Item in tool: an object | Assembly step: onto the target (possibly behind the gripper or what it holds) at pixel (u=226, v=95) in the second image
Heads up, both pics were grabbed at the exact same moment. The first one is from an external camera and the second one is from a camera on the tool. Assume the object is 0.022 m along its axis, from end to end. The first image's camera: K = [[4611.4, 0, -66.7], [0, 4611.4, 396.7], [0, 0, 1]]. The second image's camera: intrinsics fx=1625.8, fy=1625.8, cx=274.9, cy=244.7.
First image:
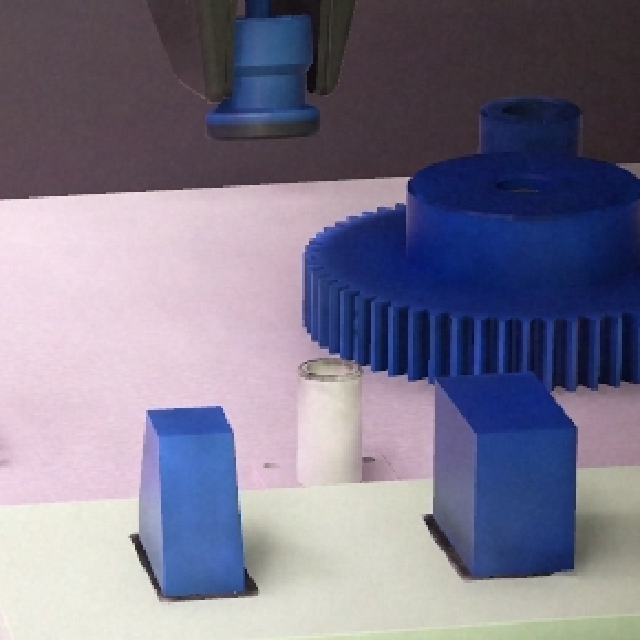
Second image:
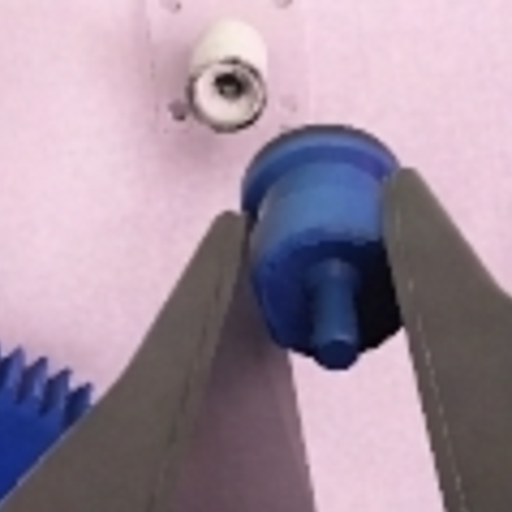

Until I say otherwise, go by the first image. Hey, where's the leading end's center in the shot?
[263, 136]
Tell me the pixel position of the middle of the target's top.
[330, 367]
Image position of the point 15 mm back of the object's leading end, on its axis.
[258, 16]
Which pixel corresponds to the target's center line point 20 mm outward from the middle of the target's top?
[331, 216]
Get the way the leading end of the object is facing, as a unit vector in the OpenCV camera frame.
[0.05, 0.99, 0.10]
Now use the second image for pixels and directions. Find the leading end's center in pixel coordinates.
[323, 191]
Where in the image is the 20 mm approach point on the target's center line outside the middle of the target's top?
[223, 160]
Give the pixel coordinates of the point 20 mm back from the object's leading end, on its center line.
[335, 338]
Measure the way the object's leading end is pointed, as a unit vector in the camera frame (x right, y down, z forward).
[-0.02, -0.58, 0.81]
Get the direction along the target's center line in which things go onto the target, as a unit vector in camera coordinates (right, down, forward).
[-0.01, -0.39, 0.92]
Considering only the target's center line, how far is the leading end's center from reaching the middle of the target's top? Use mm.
31.1 mm
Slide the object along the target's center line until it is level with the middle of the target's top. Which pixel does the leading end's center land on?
[311, 84]
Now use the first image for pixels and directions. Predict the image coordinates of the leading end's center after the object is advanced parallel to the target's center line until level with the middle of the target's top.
[263, 373]
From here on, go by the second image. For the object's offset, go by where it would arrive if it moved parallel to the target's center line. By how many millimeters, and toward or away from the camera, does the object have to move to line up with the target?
1.0 mm away from the camera.
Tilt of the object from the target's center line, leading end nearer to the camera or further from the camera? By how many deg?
Nearer, 13°
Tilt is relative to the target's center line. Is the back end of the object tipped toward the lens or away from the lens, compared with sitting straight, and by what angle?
Away from the lens, 13°
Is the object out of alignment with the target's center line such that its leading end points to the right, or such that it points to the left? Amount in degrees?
0°
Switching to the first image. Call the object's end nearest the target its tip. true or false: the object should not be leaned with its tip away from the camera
false
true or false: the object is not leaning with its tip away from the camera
true
